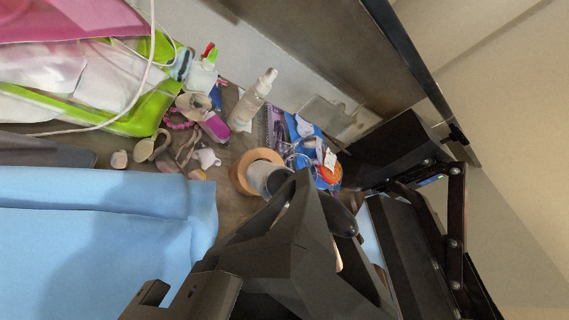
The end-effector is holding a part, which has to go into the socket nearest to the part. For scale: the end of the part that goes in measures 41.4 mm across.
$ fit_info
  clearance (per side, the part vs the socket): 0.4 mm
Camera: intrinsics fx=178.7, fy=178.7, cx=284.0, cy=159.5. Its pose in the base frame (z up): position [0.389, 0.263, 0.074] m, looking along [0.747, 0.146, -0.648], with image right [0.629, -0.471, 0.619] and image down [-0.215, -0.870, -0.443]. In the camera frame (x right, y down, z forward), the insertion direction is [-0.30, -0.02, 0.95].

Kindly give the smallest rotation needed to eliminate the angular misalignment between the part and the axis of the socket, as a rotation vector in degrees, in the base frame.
[-4, -1, -3]
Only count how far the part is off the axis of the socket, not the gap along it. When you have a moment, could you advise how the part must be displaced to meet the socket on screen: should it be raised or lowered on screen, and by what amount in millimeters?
Raised, 2.7 mm
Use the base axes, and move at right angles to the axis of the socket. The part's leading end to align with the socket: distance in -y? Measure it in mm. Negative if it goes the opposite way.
-0.7
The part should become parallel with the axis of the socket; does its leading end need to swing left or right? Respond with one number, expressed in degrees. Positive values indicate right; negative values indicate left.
3
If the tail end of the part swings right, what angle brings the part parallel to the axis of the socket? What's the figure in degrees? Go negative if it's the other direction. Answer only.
-3
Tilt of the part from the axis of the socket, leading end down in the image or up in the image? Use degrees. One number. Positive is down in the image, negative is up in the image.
-4
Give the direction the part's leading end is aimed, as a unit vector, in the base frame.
[0.49, 0.38, -0.78]
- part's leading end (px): (260, 173)
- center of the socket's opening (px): (262, 171)
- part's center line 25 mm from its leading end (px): (264, 176)
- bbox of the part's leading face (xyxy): [246, 160, 273, 187]
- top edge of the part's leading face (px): (260, 160)
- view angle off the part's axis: 16 degrees
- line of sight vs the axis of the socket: 12 degrees
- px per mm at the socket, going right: 0.7
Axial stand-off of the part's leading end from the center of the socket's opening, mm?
Can't tell exactly when looking along the axis: about 0 to 13 mm. A side view would help.
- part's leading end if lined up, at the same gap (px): (262, 171)
